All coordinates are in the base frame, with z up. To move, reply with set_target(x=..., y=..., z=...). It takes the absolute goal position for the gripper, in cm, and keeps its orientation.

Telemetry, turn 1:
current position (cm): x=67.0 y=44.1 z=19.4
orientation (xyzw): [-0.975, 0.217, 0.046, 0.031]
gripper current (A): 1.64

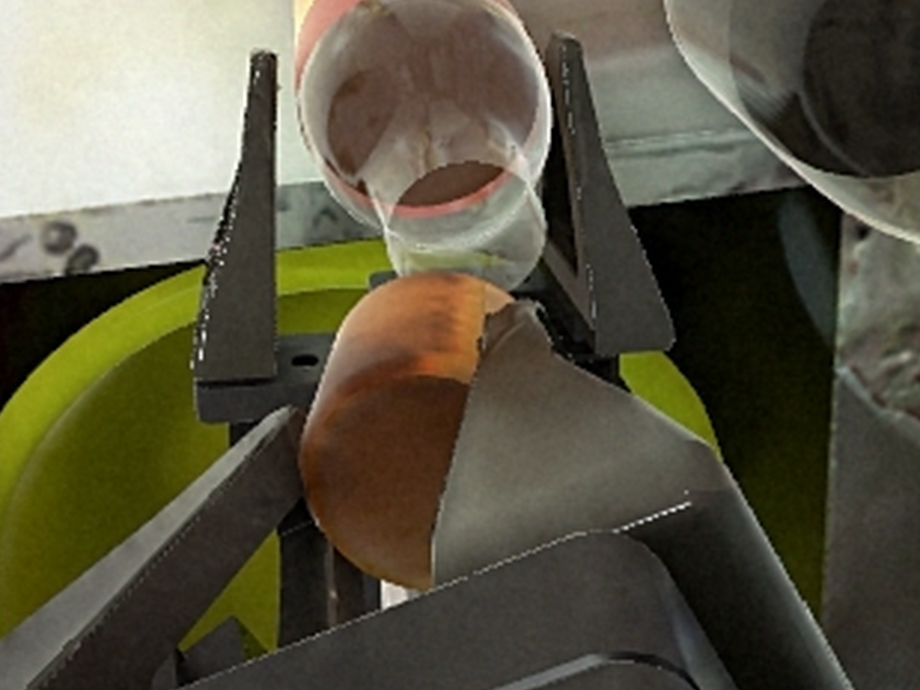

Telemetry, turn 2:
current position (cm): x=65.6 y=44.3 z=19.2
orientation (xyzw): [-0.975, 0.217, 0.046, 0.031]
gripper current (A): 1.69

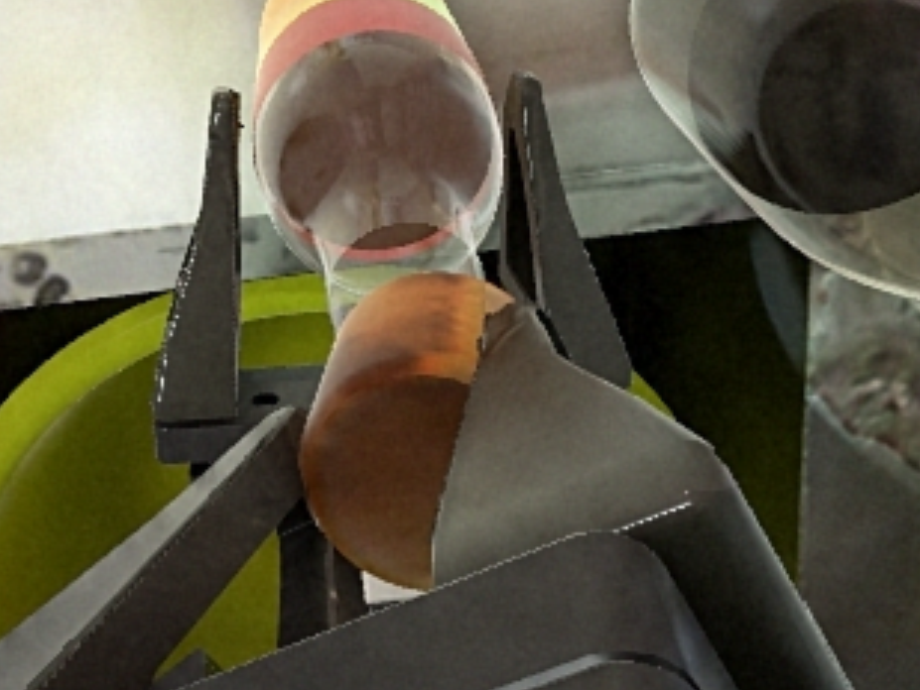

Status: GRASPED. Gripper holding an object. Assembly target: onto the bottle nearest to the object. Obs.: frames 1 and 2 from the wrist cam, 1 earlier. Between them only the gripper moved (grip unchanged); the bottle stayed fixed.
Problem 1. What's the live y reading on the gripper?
44.3
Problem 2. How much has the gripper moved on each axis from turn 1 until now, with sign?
x=-1.4 y=0.2 z=-0.2
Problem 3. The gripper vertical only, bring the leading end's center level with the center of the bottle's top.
set_target(x=65.6, y=44.3, z=16.9)
